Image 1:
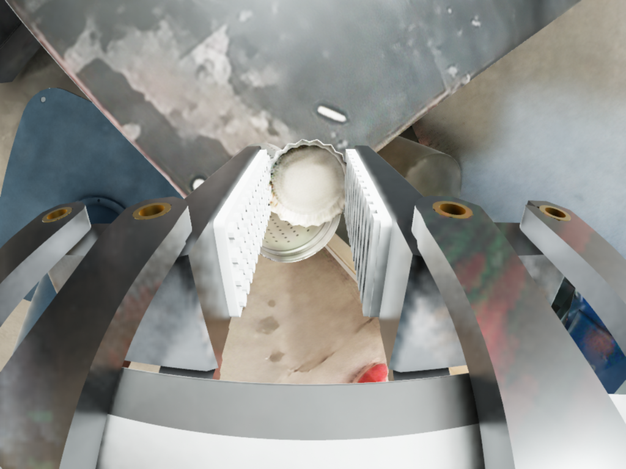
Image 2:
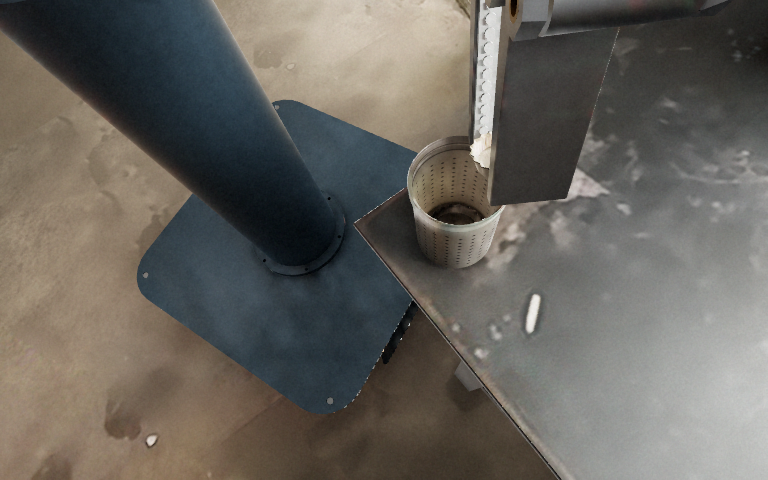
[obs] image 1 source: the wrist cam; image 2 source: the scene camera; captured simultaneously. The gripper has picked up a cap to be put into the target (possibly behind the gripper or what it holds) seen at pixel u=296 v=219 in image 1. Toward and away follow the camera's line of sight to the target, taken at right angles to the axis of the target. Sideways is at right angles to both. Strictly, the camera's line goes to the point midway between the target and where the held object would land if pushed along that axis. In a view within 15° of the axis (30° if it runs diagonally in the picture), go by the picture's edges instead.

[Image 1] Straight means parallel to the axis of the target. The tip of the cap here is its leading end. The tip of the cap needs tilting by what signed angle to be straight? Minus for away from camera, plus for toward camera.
+17°
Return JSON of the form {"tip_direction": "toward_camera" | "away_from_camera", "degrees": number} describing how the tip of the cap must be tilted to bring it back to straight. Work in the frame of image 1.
{"tip_direction": "toward_camera", "degrees": 17}
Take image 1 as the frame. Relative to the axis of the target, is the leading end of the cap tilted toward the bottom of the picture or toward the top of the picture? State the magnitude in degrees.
Up, 18°
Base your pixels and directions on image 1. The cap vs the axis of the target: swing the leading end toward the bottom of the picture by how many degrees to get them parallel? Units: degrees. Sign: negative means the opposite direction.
18
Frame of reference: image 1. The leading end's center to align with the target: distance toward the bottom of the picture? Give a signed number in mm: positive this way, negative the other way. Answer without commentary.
13
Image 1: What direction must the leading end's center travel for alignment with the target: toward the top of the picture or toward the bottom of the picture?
Down
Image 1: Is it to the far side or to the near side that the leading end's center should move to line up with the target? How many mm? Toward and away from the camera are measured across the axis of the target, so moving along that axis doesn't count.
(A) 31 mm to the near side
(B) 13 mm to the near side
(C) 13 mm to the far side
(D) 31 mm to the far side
C
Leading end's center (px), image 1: (307, 179)
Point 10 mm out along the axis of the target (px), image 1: (307, 231)
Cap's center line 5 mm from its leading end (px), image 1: (307, 184)
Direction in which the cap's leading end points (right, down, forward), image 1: [0.00, -0.49, 0.87]
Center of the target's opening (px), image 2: (458, 178)
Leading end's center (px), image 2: (513, 164)
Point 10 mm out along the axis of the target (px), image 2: (460, 164)
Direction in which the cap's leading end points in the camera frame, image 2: [0.13, 0.71, 0.69]
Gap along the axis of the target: 8 mm
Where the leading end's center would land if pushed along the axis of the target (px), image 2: (509, 175)
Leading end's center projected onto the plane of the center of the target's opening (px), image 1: (298, 172)
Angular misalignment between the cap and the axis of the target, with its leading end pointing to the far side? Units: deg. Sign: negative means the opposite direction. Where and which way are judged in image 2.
-23
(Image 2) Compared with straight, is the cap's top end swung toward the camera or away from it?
The top end is swung away from the camera.
